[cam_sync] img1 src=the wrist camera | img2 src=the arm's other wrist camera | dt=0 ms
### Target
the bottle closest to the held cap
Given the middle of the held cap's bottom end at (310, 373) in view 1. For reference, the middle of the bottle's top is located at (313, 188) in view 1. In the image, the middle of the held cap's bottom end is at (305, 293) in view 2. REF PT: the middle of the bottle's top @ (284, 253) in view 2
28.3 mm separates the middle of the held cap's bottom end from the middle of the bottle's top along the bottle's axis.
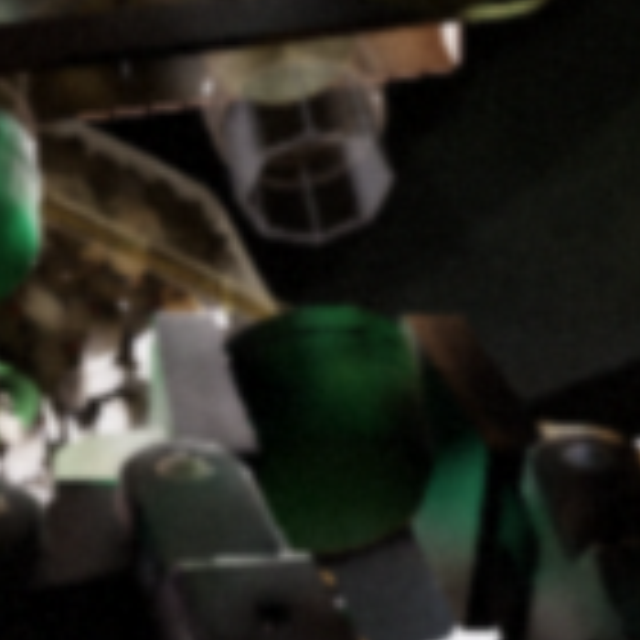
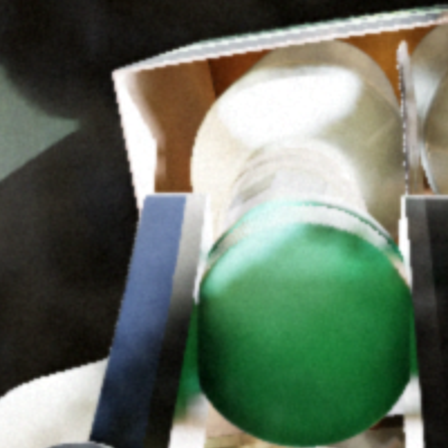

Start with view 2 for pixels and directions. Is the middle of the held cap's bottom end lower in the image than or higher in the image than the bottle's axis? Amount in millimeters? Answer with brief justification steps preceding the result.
Leading end at (305, 293), bottle at (284, 253)
Gap along the axis ≈ 28.3 mm
Pushed straight on, it lands at (314, 236)
Its miss has a component of 17.2 px toward the top of the picture
Scale that way ≈ 6.49 px/mm
Offset = 17.2 / 6.49 = 2.7 mm
=> Higher, 2.7 mm
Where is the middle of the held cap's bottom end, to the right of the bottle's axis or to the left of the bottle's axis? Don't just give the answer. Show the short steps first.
Leading end at (305, 293), bottle at (284, 253)
Gap along the axis ≈ 28.3 mm
Pushed straight on, it lands at (314, 236)
Its miss has a component of 29.9 px right
Scale that way ≈ 6.67 px/mm
Offset = 29.9 / 6.67 = 4.5 mm
=> Right
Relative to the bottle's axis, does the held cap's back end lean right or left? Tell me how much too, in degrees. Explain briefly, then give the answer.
Leading end at (305, 293)
10 mm back along its center line: (304, 318)
If it were straight, that would be at (301, 319)
The difference has a component of 2.4 px right
At about 8.82 px/mm, that's 2.4 / 8.82 = 0.3 mm
Its back end leans asin(0.3 / 10) = 2° that way, so its leading end points left
=> Right, 2 deg
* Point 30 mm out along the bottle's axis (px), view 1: (353, 369)
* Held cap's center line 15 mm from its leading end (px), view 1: (325, 479)
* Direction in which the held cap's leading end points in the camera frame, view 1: [0.01, -0.71, 0.70]
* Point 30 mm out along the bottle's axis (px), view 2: (268, 318)
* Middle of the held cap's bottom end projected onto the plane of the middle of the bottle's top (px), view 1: (277, 204)
